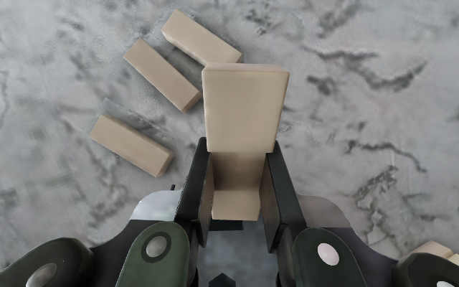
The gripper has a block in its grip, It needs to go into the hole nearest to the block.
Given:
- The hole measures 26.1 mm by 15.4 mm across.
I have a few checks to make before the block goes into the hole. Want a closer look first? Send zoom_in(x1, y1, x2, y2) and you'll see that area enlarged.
zoom_in(100, 27, 360, 287)
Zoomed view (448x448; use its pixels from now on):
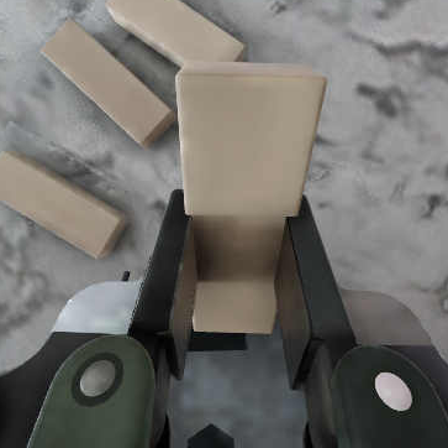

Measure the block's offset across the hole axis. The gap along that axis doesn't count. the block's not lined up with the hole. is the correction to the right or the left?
to the left

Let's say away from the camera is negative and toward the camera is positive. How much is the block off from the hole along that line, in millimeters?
+6.6 mm

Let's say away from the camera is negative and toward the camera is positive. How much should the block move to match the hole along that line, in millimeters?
-6.6 mm

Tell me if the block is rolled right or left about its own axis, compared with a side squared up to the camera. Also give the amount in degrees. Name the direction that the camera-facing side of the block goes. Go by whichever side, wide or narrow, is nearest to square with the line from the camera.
4° right

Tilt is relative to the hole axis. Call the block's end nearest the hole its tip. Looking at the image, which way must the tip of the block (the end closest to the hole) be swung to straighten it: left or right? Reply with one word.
right

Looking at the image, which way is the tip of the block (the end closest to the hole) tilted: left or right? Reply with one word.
left

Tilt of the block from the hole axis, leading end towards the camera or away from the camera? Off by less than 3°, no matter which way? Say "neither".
away

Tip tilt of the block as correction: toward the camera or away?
As correction, the tip should be tilted 4° toward the camera.

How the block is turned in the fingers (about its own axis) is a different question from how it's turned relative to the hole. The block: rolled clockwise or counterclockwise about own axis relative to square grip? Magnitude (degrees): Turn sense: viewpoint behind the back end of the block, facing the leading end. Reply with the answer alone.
1° counterclockwise

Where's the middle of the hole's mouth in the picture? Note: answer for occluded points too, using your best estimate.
(213, 331)

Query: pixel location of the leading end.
(232, 313)

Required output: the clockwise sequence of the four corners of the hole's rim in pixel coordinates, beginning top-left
(183, 315), (245, 313), (248, 349), (178, 352)

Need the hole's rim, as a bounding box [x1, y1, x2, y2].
[178, 313, 248, 352]

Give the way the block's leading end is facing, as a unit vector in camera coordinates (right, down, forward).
[-0.02, 0.82, 0.57]

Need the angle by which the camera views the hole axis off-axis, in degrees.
34

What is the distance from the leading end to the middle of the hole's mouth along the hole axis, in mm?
19.0

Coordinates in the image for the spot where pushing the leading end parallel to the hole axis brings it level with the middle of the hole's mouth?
(234, 346)
